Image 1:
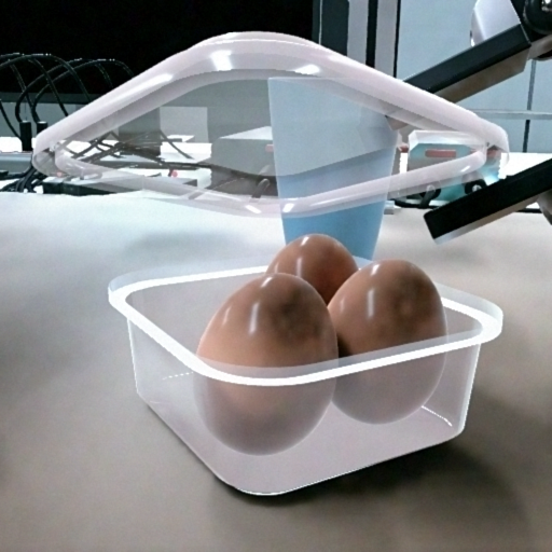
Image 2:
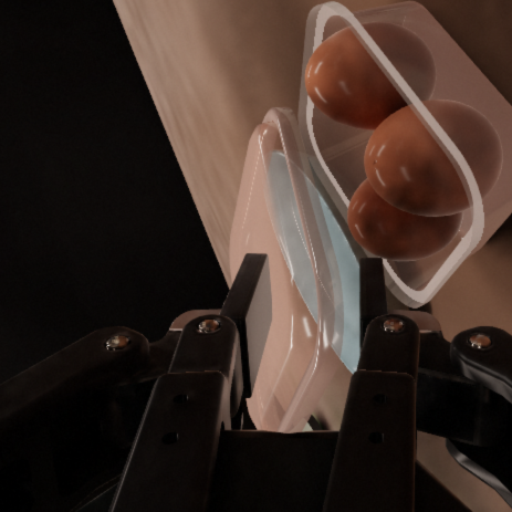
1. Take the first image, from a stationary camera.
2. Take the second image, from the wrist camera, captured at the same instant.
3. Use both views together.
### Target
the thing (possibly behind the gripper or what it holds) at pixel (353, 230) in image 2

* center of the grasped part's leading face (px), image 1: [266, 168]
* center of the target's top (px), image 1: [278, 276]
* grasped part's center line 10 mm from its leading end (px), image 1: [267, 131]
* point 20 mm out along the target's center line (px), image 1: [279, 205]
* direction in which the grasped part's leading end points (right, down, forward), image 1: [-0.01, 0.99, -0.13]
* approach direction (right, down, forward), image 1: [-0.02, 0.97, 0.25]
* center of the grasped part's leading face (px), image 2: [284, 272]
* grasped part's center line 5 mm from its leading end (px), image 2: [271, 273]
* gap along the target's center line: 30.6 mm
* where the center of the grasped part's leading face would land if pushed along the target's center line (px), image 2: [353, 238]
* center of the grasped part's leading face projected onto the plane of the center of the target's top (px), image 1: [265, 279]

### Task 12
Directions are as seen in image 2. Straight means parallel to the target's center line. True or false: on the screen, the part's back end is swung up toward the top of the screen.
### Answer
True

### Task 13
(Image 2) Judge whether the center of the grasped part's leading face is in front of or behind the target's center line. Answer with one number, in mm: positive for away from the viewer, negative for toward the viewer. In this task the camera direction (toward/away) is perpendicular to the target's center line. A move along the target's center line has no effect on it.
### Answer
4.3

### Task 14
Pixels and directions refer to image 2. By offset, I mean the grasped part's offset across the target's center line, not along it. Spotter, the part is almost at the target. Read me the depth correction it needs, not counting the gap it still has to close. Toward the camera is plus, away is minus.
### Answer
+4.3 mm

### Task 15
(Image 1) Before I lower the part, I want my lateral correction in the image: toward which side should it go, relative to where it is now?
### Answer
The right.

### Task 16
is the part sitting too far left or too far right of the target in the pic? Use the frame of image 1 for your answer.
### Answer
too far left

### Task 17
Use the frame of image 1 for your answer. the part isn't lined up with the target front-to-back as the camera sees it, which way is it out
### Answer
forward, toward the camera

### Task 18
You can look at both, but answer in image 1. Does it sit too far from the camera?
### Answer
No.

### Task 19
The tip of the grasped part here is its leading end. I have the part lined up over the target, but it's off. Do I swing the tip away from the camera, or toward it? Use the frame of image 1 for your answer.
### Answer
Away from the camera.
